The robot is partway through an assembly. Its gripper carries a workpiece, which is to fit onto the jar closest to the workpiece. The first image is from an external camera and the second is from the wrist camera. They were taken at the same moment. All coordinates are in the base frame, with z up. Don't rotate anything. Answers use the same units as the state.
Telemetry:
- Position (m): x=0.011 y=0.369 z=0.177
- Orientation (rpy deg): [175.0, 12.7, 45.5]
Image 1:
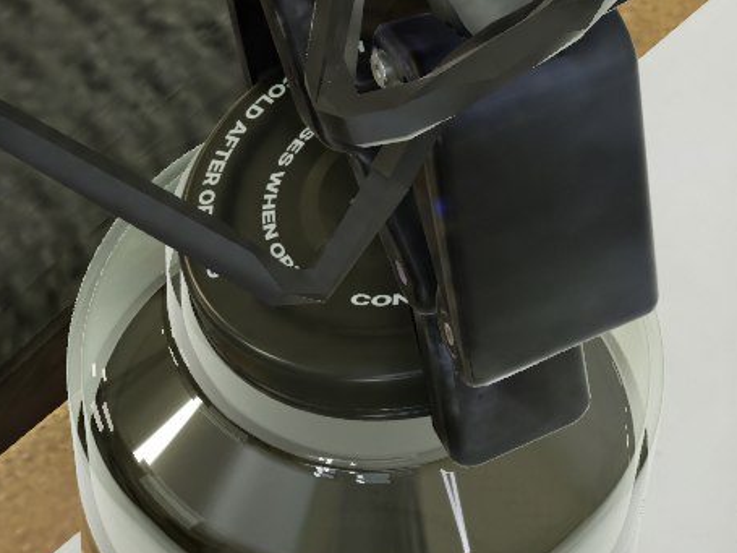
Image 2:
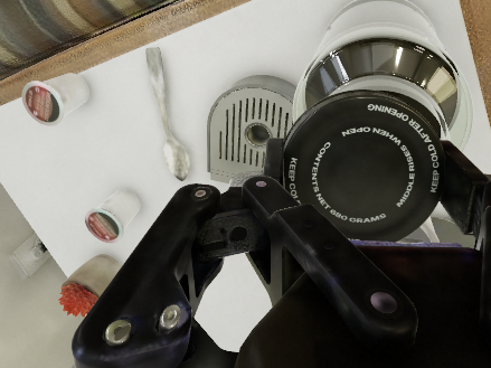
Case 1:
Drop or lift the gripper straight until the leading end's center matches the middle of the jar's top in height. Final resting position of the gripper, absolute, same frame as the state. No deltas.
x=0.011 y=0.369 z=0.165
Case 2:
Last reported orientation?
[175.0, 12.7, 45.5]
